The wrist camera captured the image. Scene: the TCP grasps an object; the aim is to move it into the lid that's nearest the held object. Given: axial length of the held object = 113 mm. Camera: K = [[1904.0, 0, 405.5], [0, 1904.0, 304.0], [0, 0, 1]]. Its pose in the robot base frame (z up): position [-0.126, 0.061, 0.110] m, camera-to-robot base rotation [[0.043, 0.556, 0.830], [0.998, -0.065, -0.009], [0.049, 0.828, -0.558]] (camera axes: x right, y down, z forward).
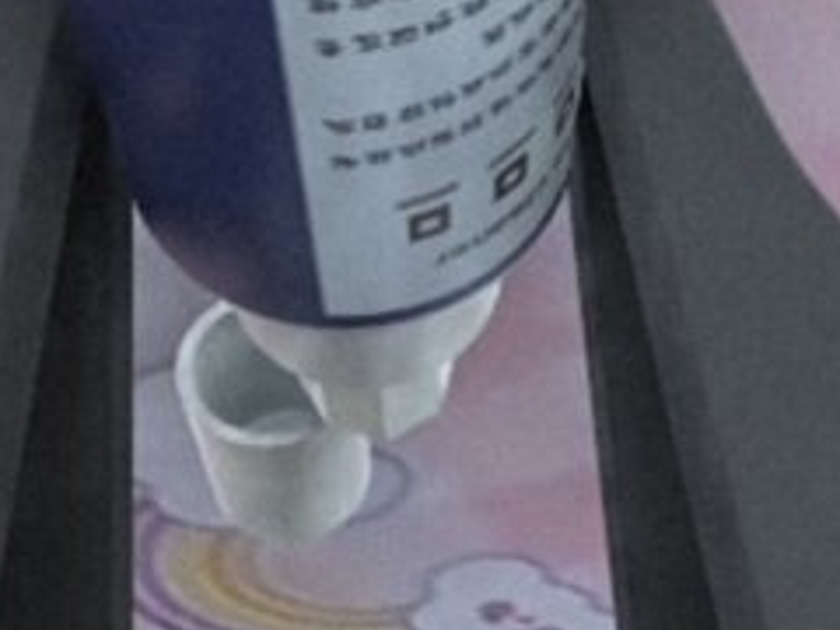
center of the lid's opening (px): (270, 364)
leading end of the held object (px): (376, 369)
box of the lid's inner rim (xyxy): [192, 299, 349, 432]
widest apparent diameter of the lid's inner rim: 159 px
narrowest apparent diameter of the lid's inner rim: 132 px
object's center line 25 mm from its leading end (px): (362, 241)
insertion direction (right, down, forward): [0.04, 0.56, 0.83]
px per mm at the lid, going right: 10.3
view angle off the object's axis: 24°
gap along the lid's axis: 10.7 mm
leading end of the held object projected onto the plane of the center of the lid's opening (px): (383, 428)
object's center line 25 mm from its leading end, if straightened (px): (359, 202)
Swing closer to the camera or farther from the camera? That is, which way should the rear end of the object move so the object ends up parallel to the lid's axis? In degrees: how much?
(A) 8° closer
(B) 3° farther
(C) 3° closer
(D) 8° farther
D
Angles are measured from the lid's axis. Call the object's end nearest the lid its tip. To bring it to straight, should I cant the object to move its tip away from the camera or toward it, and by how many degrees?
Tip toward the camera, 8°
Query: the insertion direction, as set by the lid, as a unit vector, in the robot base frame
[1.00, 0.00, 0.00]
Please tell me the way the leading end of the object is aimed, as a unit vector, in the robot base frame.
[0.99, 0.00, -0.15]
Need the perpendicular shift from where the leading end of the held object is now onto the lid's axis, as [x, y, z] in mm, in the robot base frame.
[0.0, -10.7, -8.0]
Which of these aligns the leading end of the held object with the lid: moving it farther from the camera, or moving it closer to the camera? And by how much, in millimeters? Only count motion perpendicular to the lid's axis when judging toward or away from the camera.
9.1 mm farther
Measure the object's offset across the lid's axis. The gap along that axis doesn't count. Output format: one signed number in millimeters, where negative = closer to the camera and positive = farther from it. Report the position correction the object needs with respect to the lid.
9.1
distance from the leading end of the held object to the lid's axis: 13.3 mm
